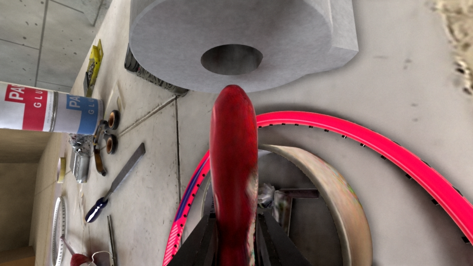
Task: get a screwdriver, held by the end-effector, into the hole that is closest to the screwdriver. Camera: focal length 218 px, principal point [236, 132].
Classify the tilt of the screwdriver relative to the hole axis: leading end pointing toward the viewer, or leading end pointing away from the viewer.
Toward
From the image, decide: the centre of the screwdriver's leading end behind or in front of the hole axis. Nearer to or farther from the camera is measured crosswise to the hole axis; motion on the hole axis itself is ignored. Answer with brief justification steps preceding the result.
Leading end at [232, 86], hole at [232, 61]
Gap along the axis ≈ 8.2 mm
Pushed straight in, it lands at [231, 68]
Its miss has a component of 6.6 px away from the viewer
Scale that way ≈ 1.11 px/mm
Offset = 6.6 / 1.11 = 5.9 mm
So: Behind
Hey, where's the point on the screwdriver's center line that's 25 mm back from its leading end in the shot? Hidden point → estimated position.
[234, 143]
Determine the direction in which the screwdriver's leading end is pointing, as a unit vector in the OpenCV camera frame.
[-0.03, -0.99, 0.12]
